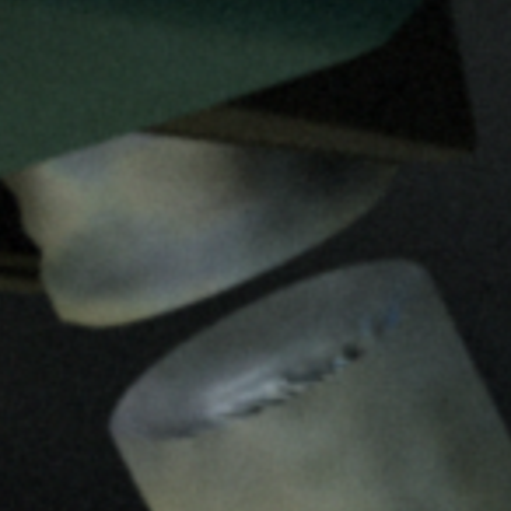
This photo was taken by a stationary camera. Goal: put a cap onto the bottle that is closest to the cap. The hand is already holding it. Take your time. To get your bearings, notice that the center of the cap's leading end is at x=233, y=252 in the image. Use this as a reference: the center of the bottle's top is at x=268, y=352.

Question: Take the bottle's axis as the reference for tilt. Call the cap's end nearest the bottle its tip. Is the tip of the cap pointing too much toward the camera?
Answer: Yes
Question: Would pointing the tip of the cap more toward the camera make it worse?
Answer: Yes
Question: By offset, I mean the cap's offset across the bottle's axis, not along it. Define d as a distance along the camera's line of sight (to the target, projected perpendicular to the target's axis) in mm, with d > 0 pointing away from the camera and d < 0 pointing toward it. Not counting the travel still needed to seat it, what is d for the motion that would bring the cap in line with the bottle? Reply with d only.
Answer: -15.2
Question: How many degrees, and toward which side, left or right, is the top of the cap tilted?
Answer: 2.7 degrees, right
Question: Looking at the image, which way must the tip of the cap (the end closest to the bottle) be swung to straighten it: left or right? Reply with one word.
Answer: right
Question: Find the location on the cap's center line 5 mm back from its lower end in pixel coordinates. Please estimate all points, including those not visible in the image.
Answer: x=207, y=194
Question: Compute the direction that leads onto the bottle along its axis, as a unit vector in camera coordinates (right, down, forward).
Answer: [0.44, 0.84, 0.32]
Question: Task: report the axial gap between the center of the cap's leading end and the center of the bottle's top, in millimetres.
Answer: 3.8
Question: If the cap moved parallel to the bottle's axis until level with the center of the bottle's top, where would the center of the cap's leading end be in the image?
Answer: x=255, y=294
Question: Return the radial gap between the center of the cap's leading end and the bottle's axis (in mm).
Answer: 15.2
